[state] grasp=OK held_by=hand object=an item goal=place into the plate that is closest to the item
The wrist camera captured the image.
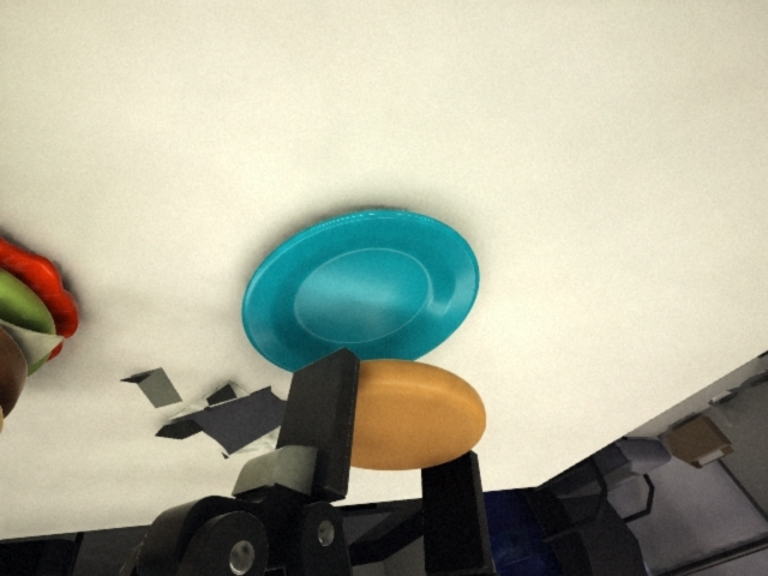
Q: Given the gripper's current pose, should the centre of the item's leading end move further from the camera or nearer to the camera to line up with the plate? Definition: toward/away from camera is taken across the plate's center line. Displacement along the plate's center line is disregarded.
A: Nearer
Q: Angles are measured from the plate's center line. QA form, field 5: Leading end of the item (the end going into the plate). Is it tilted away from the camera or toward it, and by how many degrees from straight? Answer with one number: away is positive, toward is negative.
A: 4°
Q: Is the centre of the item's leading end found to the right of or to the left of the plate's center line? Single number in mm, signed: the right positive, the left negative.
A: -2
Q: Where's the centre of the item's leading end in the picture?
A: (388, 408)
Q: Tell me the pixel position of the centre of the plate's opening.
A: (367, 312)
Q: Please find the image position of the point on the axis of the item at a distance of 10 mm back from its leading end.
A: (388, 436)
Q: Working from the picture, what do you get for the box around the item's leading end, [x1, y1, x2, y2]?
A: [298, 355, 480, 447]
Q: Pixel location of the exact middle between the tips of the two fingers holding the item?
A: (394, 406)
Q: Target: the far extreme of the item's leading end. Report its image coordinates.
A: (398, 447)
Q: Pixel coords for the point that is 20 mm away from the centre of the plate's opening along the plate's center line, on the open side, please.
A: (377, 350)
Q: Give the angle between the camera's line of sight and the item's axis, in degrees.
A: 62 degrees
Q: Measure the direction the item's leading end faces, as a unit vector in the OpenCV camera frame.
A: [0.02, -0.70, 0.72]
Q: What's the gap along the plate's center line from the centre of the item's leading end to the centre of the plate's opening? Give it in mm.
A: 42 mm
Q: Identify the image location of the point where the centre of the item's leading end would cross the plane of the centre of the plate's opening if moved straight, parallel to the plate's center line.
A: (364, 319)
